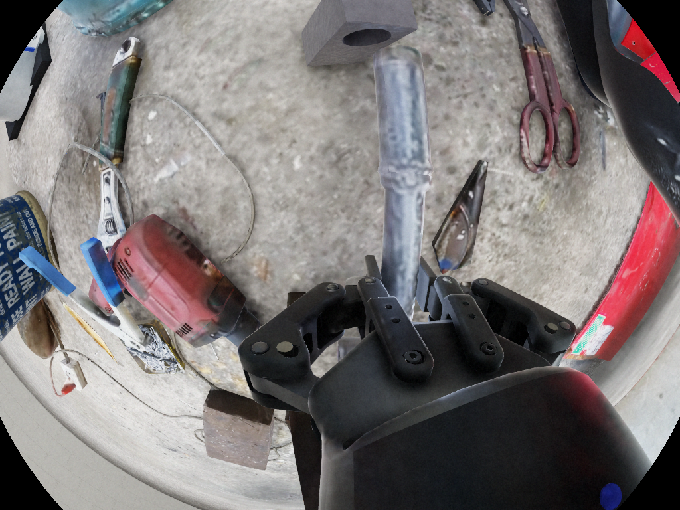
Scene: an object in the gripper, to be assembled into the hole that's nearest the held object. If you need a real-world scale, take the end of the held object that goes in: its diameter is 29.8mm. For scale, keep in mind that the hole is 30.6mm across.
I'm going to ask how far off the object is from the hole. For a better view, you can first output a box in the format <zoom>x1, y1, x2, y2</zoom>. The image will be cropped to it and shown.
<zoom>240, 0, 510, 270</zoom>
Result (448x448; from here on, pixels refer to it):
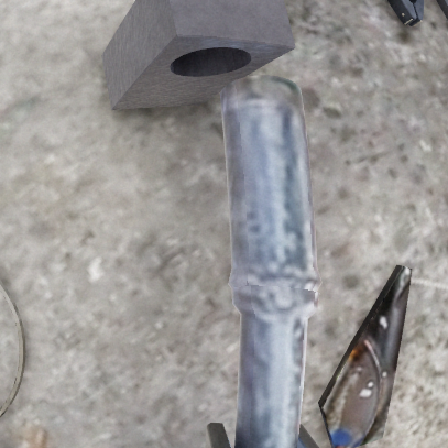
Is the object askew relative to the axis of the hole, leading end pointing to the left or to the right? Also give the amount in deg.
4° right
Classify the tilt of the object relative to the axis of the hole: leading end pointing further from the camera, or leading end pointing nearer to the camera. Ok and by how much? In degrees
13° further
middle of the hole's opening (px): [210, 63]
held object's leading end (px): [260, 94]
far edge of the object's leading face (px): [261, 112]
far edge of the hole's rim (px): [215, 75]
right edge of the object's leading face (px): [301, 93]
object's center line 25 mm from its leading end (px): [267, 154]
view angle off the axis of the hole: 69°
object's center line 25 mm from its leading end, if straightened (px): [271, 157]
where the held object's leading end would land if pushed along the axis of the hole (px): [252, 57]
